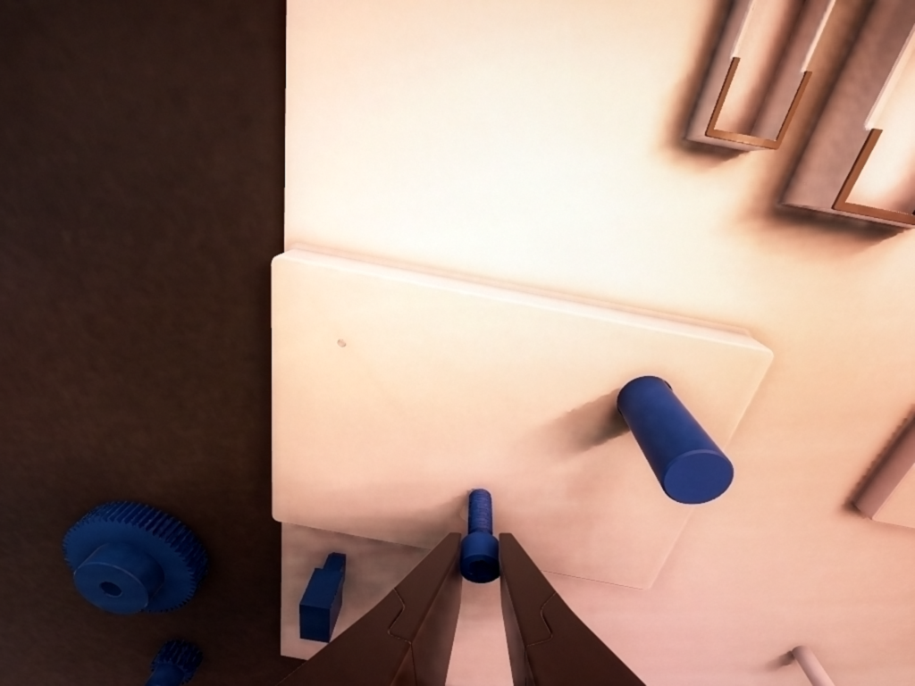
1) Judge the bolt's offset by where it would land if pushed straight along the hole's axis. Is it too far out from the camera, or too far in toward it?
Too far in toward the camera, 8.7 mm.
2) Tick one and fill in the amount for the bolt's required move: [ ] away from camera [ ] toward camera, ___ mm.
Away from camera, 8.7 mm
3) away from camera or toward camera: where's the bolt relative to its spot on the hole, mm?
toward camera, 8.7 mm
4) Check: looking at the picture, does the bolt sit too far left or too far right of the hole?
Too far right
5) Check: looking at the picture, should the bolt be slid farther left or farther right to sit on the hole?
Farther left
